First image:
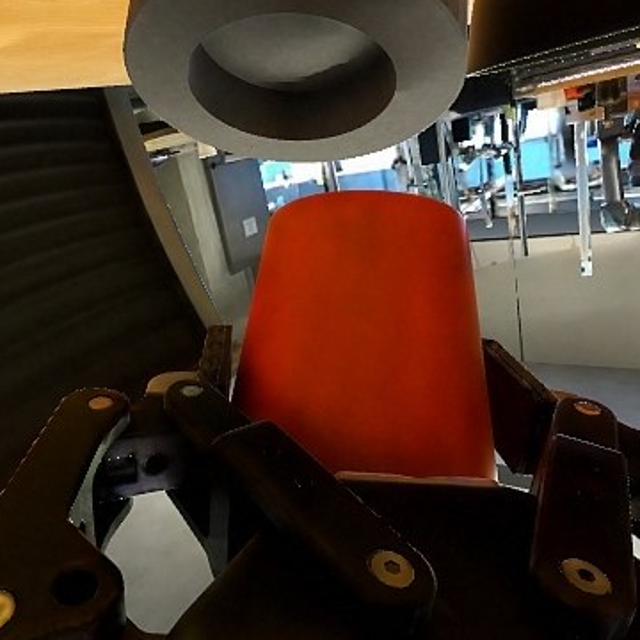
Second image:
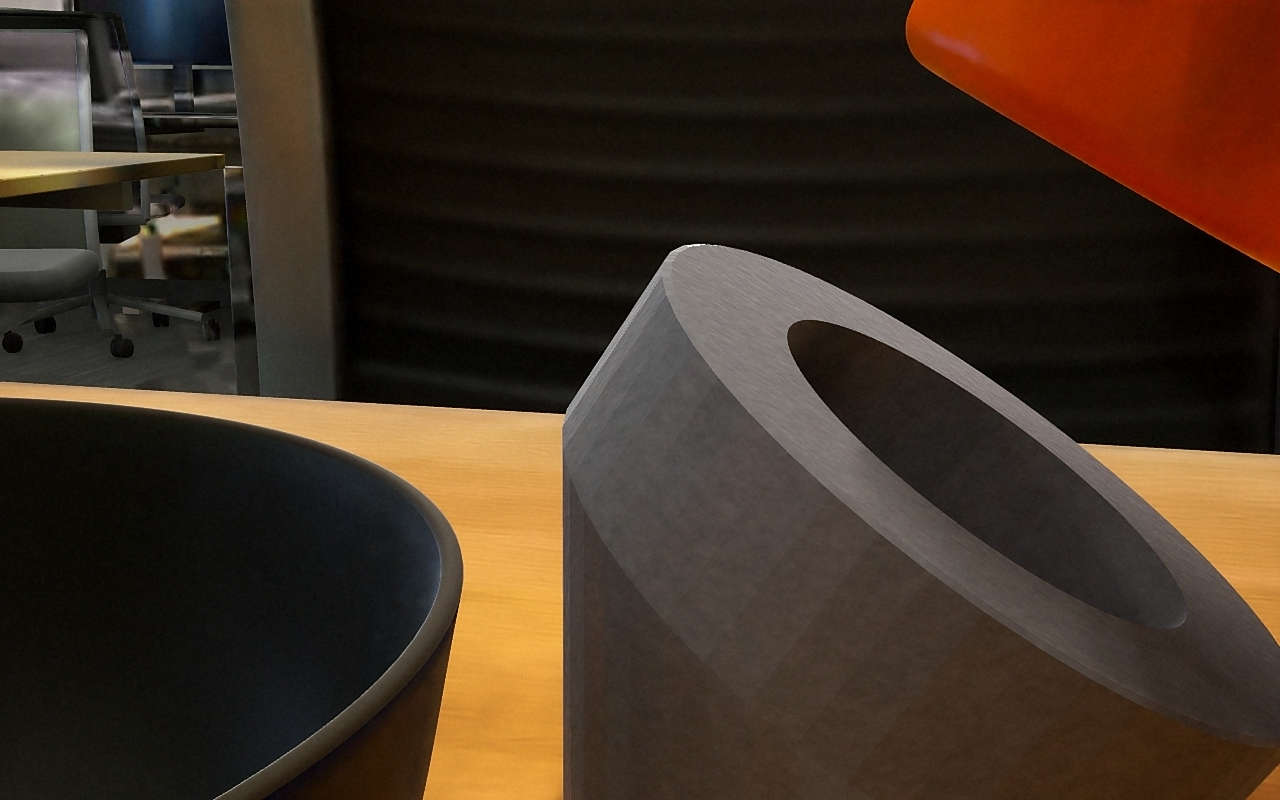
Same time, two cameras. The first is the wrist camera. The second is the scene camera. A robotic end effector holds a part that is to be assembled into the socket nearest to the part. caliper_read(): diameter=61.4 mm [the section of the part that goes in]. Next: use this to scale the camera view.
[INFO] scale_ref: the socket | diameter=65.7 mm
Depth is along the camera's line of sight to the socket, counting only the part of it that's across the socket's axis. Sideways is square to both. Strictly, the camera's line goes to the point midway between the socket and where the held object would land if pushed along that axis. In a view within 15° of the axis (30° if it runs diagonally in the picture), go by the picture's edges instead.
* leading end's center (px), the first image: x=364, y=217
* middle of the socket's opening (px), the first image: x=289, y=88
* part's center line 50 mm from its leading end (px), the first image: x=355, y=386
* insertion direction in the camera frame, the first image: [0.09, -0.98, 0.19]
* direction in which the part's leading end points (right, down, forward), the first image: [0.08, -0.99, 0.11]
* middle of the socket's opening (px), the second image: x=985, y=463
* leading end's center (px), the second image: x=1102, y=169
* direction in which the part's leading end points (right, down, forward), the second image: [-0.48, 0.83, 0.29]
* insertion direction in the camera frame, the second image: [-0.53, 0.78, 0.33]
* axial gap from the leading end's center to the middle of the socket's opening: 41.8 mm
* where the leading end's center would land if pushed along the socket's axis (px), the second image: x=892, y=448
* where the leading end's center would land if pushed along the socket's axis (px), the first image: x=371, y=91
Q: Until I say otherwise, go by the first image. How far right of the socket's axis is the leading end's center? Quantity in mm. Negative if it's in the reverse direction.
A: 25.6
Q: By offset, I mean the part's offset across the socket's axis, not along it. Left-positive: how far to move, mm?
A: 25.6 mm
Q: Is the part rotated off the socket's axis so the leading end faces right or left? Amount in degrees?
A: 0°
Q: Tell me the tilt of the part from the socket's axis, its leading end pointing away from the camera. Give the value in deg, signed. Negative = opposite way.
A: -5
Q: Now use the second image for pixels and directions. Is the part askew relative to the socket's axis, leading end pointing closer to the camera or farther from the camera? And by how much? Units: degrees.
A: closer, 2°
